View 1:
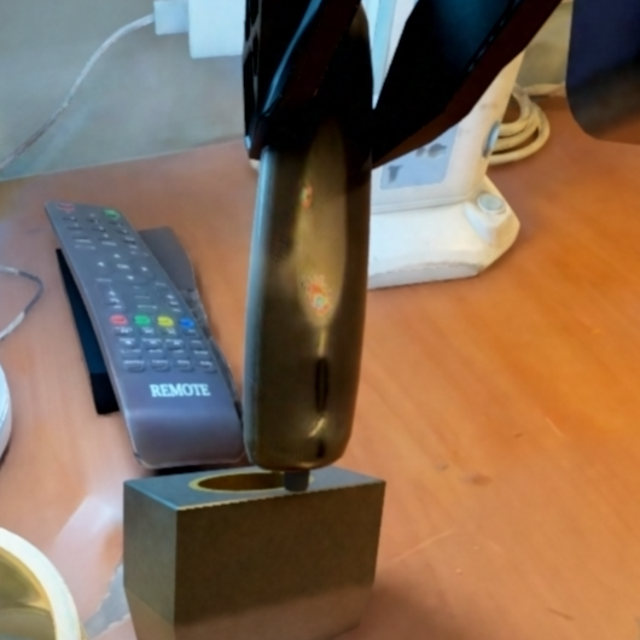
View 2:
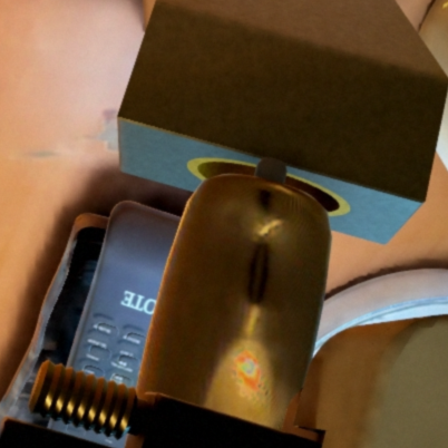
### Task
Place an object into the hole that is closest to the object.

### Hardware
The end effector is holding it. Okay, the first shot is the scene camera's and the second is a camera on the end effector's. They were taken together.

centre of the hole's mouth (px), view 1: [253, 481]
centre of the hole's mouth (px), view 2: [268, 187]
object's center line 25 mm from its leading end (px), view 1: [301, 402]
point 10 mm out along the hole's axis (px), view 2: [259, 222]
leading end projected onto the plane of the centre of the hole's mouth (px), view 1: [295, 494]
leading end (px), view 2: [272, 163]
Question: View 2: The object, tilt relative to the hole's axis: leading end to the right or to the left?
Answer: left
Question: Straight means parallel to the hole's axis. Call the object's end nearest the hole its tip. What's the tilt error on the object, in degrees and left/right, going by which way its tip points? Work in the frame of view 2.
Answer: 2° left
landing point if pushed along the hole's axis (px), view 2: [274, 157]
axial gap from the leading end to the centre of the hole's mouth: 1.8 mm
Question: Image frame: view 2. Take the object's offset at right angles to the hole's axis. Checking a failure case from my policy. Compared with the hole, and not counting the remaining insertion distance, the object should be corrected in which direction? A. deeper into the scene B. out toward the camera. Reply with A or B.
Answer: A
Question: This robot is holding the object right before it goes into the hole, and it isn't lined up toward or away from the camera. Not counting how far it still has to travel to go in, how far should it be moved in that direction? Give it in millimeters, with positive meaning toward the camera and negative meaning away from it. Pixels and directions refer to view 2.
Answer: -18.9 mm
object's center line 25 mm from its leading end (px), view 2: [250, 259]
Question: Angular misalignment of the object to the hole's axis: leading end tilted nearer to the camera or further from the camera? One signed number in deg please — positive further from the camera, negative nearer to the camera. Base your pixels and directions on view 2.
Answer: 1
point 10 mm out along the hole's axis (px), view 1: [255, 449]
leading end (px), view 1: [295, 489]
